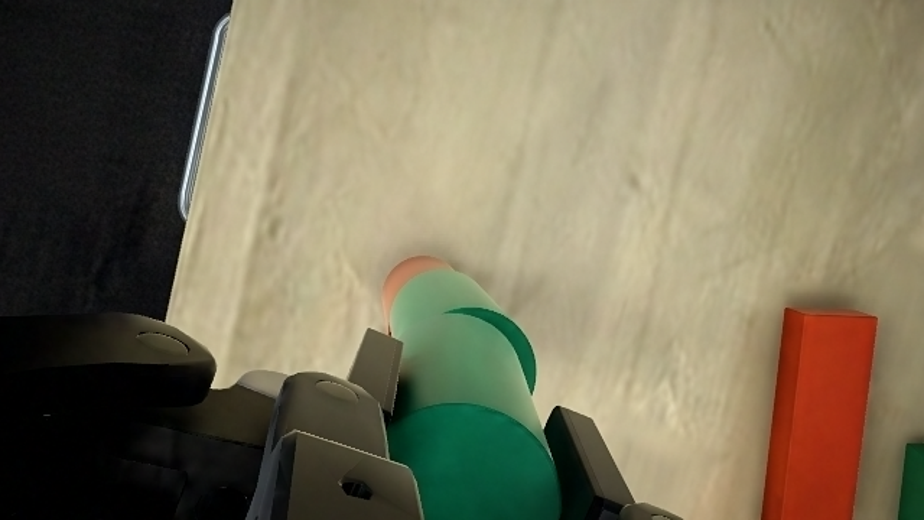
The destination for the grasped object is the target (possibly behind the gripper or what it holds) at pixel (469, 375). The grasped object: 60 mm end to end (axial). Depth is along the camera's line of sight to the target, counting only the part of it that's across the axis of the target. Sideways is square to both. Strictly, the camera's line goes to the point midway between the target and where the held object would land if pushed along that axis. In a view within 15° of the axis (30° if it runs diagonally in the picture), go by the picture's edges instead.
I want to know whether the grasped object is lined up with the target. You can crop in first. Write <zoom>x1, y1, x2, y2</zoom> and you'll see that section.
<zoom>290, 220, 590, 520</zoom>
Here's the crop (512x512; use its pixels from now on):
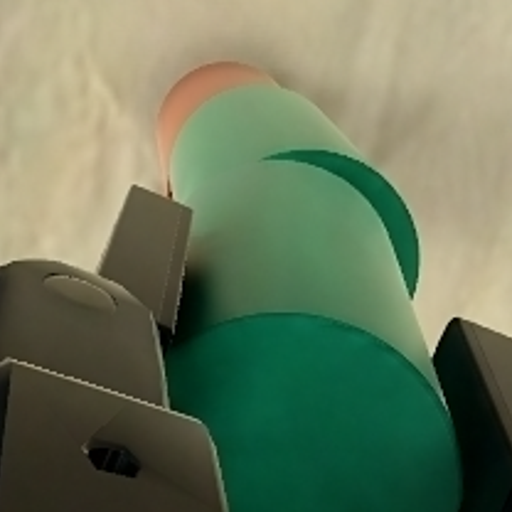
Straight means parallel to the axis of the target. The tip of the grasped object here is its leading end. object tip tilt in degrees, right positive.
6
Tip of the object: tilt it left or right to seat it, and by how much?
Left by 6°
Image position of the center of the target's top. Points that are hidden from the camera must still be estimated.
(306, 266)
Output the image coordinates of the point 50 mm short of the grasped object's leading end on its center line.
(281, 441)
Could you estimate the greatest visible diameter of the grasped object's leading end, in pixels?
238 px
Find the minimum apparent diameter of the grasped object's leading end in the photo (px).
229 px
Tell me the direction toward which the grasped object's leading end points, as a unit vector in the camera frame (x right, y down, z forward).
[-0.02, -0.14, 0.99]
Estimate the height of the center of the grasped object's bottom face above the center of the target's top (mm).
1.8 mm
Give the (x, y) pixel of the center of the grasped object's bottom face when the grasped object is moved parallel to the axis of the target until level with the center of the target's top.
(274, 271)
